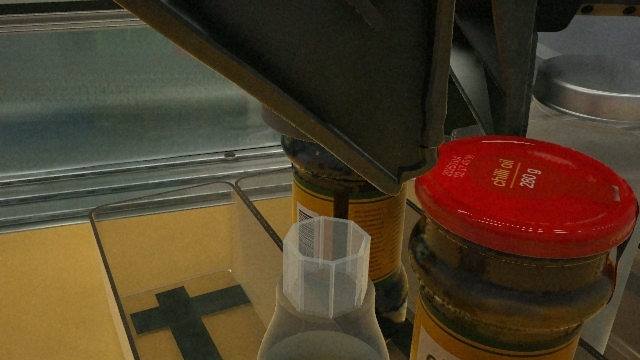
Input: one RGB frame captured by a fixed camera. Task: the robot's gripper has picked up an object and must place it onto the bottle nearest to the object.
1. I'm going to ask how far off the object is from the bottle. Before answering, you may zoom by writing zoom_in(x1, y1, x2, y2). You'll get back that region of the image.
zoom_in(230, 30, 480, 280)
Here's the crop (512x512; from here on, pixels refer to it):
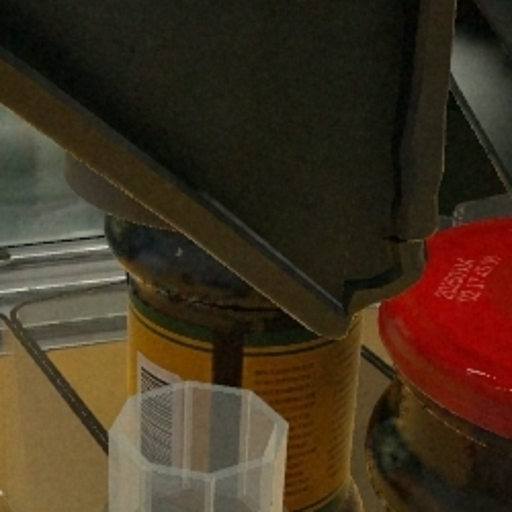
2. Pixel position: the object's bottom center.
[191, 183]
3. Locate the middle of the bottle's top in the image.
[199, 427]
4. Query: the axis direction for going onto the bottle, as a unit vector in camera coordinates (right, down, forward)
[-0.02, 0.88, 0.47]
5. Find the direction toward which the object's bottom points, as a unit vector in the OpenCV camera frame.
[-0.09, 0.89, 0.45]
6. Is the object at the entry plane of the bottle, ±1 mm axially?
no
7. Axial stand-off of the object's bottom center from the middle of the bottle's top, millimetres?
31 mm
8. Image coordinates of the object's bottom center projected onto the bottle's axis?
[206, 181]
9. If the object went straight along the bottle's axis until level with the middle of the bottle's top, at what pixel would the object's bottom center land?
[185, 430]
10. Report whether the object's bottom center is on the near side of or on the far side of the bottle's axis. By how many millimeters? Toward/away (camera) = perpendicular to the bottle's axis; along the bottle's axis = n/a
1 mm to the near side
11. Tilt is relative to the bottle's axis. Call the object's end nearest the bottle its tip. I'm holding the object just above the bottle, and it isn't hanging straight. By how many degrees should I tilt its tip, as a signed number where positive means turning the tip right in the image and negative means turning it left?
4°
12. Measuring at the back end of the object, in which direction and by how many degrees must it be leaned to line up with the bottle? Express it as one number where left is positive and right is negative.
+4°
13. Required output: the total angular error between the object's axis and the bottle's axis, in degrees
4
